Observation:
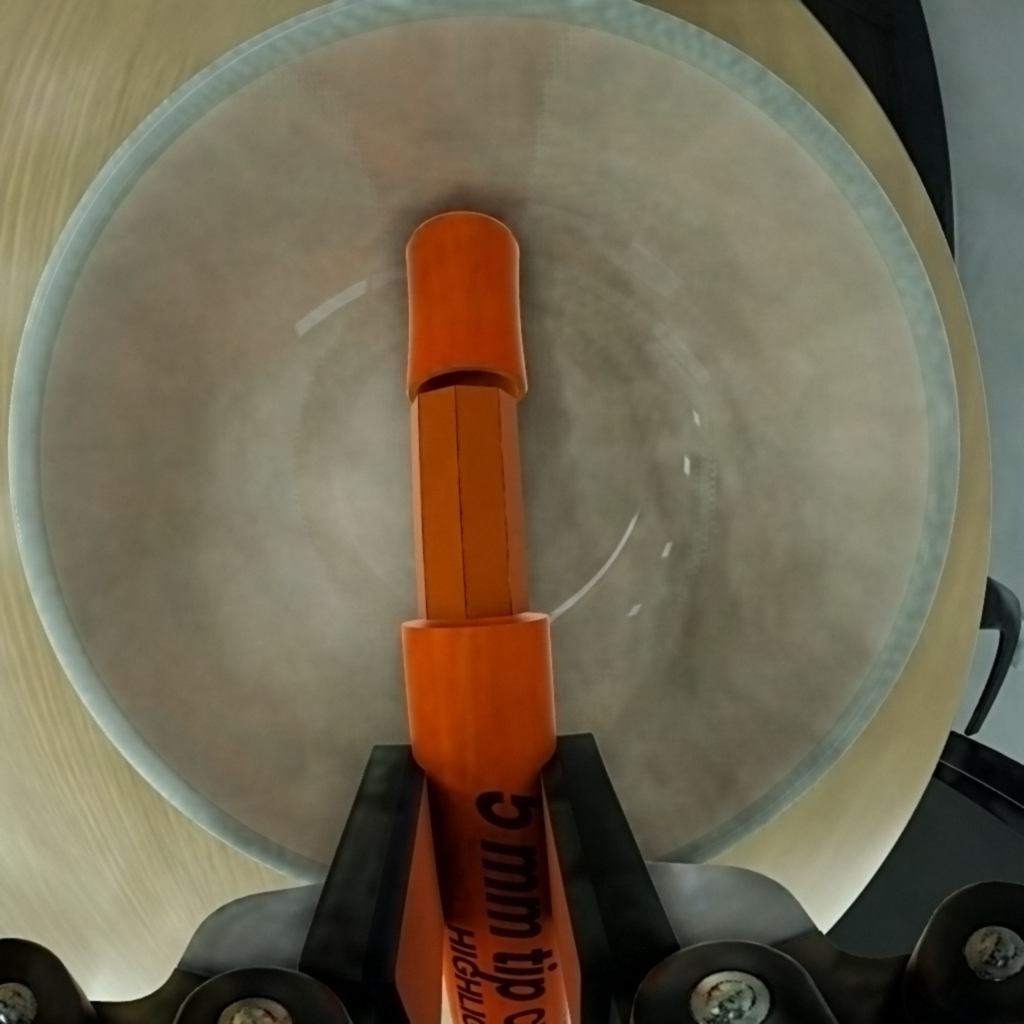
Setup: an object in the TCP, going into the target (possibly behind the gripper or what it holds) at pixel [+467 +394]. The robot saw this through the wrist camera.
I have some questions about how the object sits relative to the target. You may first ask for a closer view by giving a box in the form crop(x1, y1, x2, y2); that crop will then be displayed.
crop(210, 200, 840, 830)
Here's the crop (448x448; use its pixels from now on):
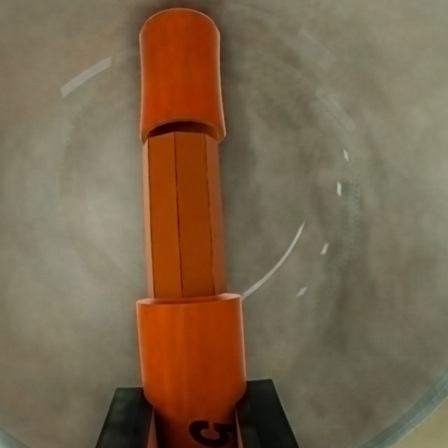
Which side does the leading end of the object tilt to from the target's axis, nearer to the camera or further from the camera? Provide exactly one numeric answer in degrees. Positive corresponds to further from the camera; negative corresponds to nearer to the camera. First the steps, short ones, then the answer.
Leading end at [179, 144]
50 mm back along its center line: [197, 423]
If it were straight, that would be at [196, 434]
The difference has a component of 9.2 px further from the camera
At about 1.79 px/mm, that's 9.2 / 1.79 = 5.1 mm
Its rear end leans asin(5.1 / 50) = 6° that way, so its leading end points nearer to the camera
=> -6
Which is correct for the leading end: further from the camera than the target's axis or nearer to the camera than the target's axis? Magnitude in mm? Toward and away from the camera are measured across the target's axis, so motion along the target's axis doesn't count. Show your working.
Leading end at [179, 144], target at [182, 138]
Gap along the axis ≈ 5.3 mm
Pushed straight in, it lands at [178, 118]
Its miss has a component of 19.9 px nearer to the camera
Scale that way ≈ 2.3 px/mm
Offset = 19.9 / 2.3 = 8.7 mm
=> 8.7 mm nearer
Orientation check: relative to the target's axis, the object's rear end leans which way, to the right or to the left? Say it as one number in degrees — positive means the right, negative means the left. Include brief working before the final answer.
Leading end at [179, 144]
50 mm back along its center line: [197, 423]
If it were straight, that would be at [196, 434]
The difference has a component of 1.9 px to the right
At about 5.84 px/mm, that's 1.9 / 5.84 = 0.3 mm
Its rear end leans asin(0.3 / 50) = 0° that way
=> 0
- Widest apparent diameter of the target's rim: 72 px
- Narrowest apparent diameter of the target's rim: 31 px
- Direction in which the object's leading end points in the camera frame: [-0.06, -0.99, 0.11]
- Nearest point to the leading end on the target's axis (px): [183, 162]
